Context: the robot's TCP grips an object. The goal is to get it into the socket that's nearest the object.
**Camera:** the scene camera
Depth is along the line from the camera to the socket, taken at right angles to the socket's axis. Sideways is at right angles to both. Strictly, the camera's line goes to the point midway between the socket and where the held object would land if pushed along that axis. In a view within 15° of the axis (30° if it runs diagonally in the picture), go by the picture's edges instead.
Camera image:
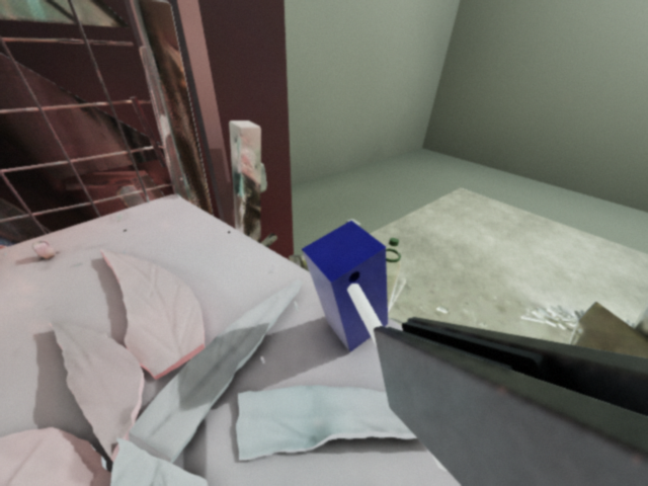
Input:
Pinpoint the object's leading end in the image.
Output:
(352, 286)
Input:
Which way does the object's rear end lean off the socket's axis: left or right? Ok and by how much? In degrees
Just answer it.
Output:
left, 12°
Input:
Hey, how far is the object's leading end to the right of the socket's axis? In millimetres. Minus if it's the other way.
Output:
-4.4
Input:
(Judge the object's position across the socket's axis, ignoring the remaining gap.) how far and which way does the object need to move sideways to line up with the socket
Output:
4.4 mm right
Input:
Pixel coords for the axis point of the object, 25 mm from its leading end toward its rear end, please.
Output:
(372, 324)
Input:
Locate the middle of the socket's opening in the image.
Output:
(354, 277)
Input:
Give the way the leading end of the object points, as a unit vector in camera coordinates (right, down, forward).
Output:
[-0.31, -0.59, 0.75]
